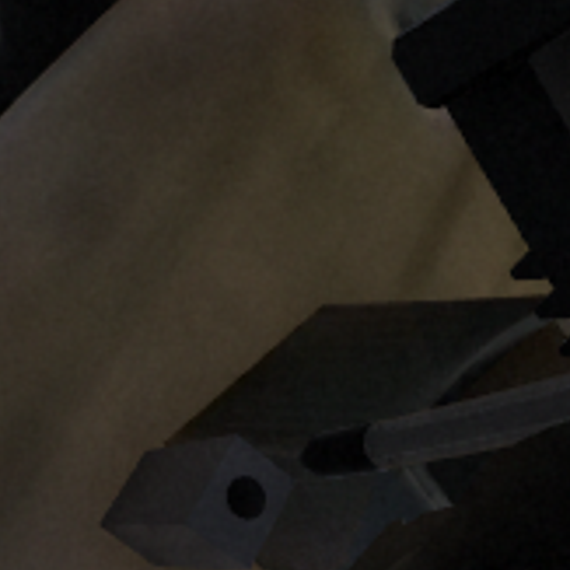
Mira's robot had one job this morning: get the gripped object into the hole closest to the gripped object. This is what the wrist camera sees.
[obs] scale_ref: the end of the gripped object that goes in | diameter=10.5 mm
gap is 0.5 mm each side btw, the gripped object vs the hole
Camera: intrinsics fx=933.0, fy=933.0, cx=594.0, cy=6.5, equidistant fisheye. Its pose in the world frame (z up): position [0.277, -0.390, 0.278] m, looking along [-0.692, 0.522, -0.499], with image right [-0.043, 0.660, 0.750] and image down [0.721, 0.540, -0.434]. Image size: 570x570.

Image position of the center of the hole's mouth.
[246, 497]
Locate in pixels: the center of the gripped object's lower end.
[303, 459]
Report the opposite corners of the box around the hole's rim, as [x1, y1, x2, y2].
[226, 475, 265, 519]
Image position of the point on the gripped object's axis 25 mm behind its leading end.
[366, 448]
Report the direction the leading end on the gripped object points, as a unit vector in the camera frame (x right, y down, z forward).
[-0.74, 0.44, 0.51]
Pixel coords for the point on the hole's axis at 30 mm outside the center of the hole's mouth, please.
[309, 491]
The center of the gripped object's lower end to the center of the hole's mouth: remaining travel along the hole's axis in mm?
33.9 mm
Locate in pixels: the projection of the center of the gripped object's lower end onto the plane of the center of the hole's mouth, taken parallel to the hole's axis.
[232, 470]
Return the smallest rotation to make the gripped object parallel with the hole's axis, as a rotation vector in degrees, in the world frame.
[-1, 0, 0]
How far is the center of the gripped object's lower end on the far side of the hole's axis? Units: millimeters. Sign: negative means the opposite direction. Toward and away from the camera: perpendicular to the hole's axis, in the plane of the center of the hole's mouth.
-2.6
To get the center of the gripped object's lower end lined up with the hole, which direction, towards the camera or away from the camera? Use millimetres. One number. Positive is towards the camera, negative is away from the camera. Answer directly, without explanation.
-2.6
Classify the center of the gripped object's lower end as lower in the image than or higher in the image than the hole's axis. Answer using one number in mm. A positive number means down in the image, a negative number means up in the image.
-7.5
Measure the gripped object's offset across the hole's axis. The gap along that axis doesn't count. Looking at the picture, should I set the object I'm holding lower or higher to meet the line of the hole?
lower
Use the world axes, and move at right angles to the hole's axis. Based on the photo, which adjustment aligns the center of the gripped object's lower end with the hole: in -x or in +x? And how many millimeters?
5.8 mm +x
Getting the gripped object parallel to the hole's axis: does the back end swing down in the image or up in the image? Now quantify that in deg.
0 degrees
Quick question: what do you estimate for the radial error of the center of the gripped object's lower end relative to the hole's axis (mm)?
7.9
